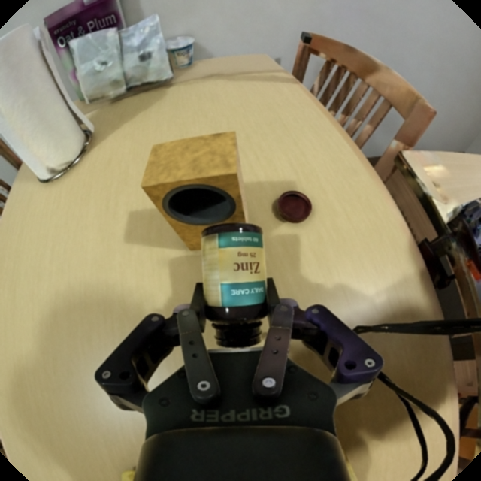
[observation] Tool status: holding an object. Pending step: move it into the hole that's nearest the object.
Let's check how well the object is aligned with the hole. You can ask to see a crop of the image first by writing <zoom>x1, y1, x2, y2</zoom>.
<zoom>140, 130, 360, 350</zoom>
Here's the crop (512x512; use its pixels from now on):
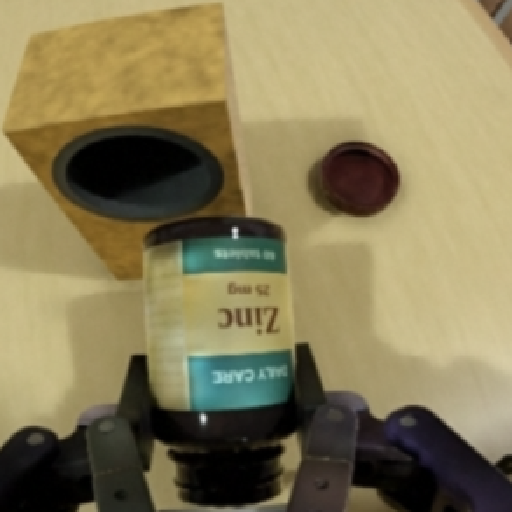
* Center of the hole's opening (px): [137, 180]
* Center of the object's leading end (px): [214, 230]
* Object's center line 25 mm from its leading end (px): [218, 306]
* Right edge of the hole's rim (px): [209, 182]
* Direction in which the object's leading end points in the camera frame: [-0.06, -0.98, 0.16]
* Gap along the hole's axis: 14.5 mm
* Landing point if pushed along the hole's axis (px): [213, 193]
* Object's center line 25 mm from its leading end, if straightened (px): [215, 302]
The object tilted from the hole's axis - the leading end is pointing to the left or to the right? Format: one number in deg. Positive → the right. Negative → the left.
-3
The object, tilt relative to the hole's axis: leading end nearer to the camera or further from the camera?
Nearer
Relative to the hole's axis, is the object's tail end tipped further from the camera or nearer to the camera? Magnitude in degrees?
15° further
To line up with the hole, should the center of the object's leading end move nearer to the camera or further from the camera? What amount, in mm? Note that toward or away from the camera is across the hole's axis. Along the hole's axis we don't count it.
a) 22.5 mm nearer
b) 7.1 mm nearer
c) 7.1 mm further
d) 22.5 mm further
b
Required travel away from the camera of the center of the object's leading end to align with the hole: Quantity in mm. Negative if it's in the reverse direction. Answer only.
-7.1
